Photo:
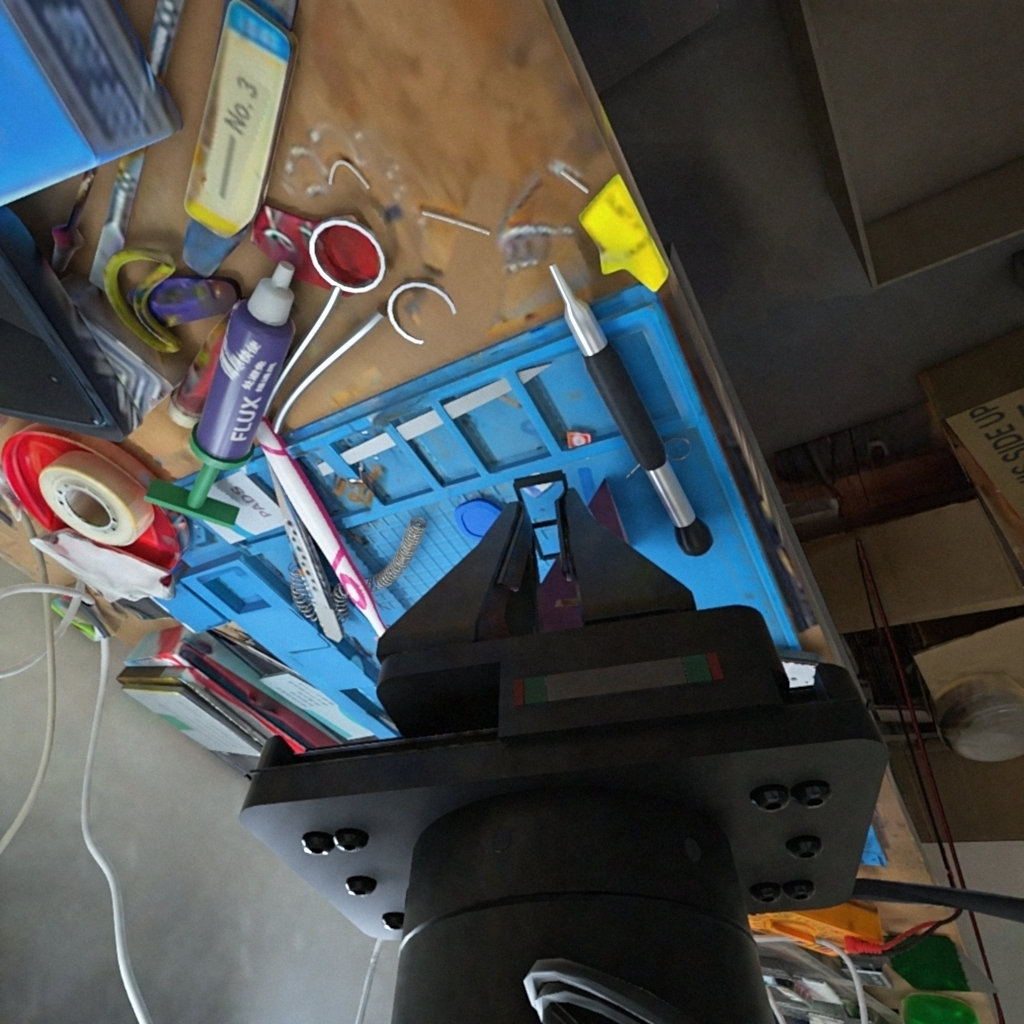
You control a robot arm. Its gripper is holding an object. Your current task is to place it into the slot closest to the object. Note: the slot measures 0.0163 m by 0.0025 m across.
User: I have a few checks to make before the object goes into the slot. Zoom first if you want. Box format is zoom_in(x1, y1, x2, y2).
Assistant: zoom_in(460, 460, 680, 680)
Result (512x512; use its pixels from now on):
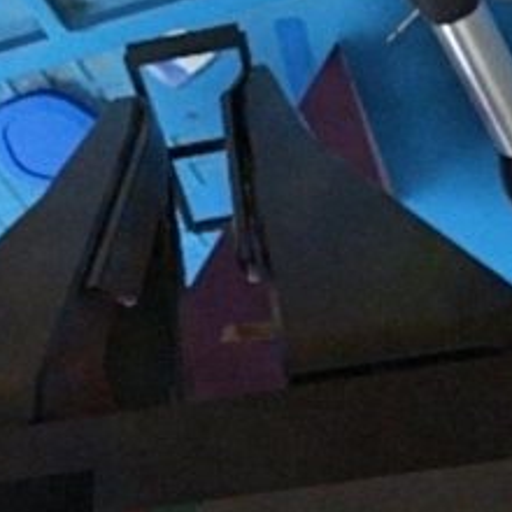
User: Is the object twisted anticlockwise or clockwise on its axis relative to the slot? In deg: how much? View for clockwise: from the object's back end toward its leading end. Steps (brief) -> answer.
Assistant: Across its leading end, its midline runs from [187, 233] to [287, 215]
Matched to the slot, that would run from [188, 225] to [286, 223]
So it's rolled about 12° anticlockwise
Answer: Anticlockwise, 12°
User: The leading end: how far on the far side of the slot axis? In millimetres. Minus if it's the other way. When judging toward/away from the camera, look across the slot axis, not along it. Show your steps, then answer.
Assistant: Leading end at [237, 224], slot at [285, 329]
Gap along the axis ≈ 18.1 mm
Pushed straight in, it lands at [277, 308]
Its miss has a component of 22.5 px further from the camera
Scale that way ≈ 5.0 px/mm
Offset = 22.5 / 5.0 = 4.5 mm
Answer: 4.5
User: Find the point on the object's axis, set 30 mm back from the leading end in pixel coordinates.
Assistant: [188, 53]
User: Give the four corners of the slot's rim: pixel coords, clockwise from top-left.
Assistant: [233, 326], [340, 318], [338, 332], [230, 340]
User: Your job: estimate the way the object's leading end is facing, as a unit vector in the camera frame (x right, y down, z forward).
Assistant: [0.25, 0.76, 0.59]
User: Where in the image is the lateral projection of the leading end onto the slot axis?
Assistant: [244, 245]
